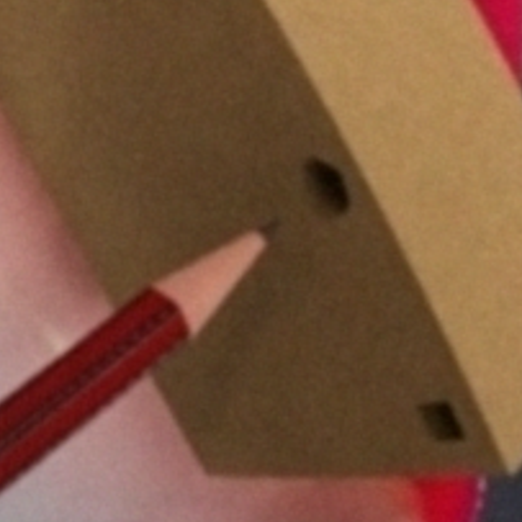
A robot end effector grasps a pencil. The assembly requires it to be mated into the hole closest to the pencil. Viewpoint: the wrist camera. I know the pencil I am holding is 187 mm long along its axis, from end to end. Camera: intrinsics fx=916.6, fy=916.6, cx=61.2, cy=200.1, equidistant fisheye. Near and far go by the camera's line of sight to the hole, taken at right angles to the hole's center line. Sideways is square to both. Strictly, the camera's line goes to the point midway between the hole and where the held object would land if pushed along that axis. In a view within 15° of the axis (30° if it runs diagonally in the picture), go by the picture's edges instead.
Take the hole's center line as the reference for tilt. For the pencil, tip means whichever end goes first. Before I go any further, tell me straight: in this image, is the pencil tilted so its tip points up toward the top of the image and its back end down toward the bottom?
Yes
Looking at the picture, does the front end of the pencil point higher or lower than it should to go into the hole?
higher
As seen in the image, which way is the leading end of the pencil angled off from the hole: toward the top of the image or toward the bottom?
top
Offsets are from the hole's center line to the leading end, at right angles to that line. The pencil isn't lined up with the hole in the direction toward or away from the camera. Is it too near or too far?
Too far
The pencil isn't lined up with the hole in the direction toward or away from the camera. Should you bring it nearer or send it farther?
Nearer
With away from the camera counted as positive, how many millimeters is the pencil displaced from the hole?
2.2 mm
